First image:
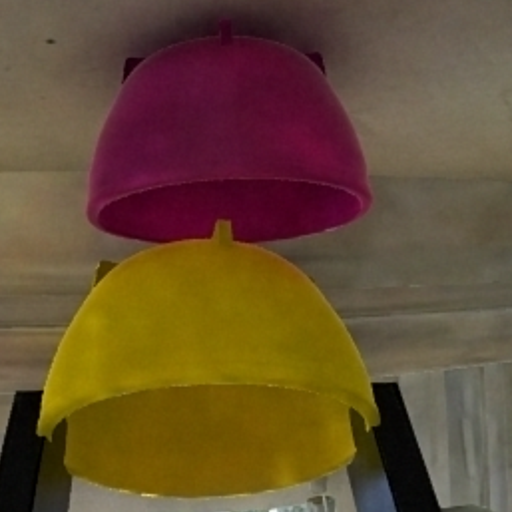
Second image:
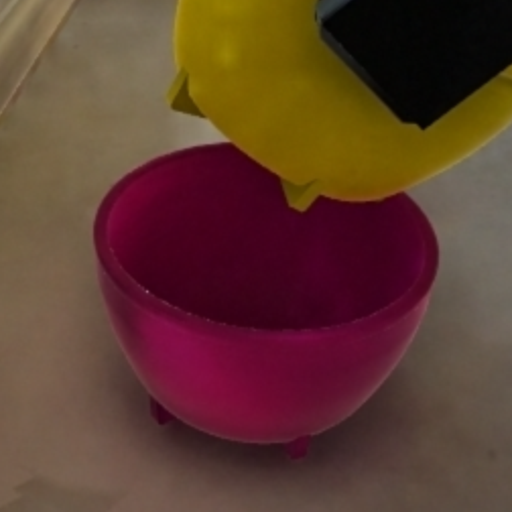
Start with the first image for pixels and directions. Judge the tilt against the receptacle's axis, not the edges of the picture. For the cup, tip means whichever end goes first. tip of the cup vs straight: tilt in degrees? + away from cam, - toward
+28.6°
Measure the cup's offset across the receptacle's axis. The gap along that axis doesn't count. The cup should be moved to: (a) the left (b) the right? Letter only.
b
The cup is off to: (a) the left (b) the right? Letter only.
a
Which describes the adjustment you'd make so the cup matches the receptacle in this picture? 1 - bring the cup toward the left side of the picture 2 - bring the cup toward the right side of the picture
2
